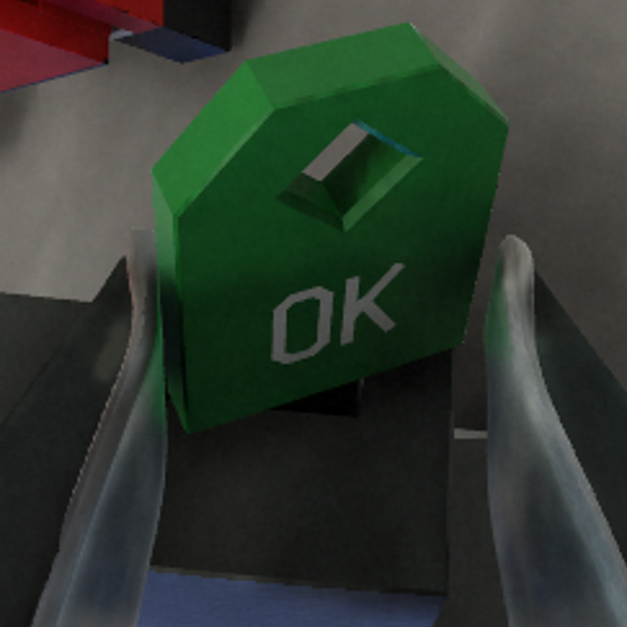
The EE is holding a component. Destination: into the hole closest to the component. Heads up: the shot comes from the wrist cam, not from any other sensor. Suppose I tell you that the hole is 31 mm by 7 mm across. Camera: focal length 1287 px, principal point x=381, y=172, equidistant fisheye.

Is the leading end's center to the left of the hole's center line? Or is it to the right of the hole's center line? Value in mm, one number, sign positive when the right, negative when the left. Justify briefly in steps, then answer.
Leading end at x=318, y=367, hole at x=213, y=372
Gap along the axis ≈ 5.3 mm
Pushed straight in, it lands at x=316, y=388
Its miss has a component of 103.1 px to the right
Scale that way ≈ 9.65 px/mm
Offset = 103.1 / 9.65 = 10.7 mm
=> 10.7
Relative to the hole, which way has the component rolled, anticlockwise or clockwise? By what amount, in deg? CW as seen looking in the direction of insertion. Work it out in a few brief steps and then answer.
Across its leading end, its midline runs from x=176, y=412 to x=451, y=323
Matched to the hole, that would run from x=169, y=353 to x=467, y=379
So it's rolled about 28° anticlockwise
=> anticlockwise, 28°
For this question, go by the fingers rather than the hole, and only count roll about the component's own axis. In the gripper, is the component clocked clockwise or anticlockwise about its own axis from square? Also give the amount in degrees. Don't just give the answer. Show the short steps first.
Across its leading end, its midline runs from x=176, y=412 to x=451, y=323
Square in the fingers, that would run from x=168, y=362 to x=467, y=370
So it's rolled about 24° anticlockwise
=> anticlockwise, 24°
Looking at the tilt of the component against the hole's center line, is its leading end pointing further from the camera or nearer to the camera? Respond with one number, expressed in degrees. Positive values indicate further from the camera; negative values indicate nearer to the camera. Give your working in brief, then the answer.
If it were straight, the component would be seen about 25° from end-on
It's seen about 36° from end-on
Its rear end leans 36 - 25 = 11° further from the camera, so its leading end points nearer to the camera
=> -11
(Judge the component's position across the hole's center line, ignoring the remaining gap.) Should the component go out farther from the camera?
Yes
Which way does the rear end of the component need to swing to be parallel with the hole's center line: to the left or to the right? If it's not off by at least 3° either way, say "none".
none
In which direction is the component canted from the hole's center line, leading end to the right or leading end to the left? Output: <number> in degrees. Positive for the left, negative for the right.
1
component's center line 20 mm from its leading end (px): x=328, y=234
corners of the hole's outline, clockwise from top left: x=72, y=327, x=364, y=355, x=360, y=417, x=61, y=388
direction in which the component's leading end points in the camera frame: [-0.08, 0.70, 0.71]
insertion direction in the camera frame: [-0.08, 0.55, 0.83]
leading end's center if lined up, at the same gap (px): x=211, y=350
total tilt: 11°
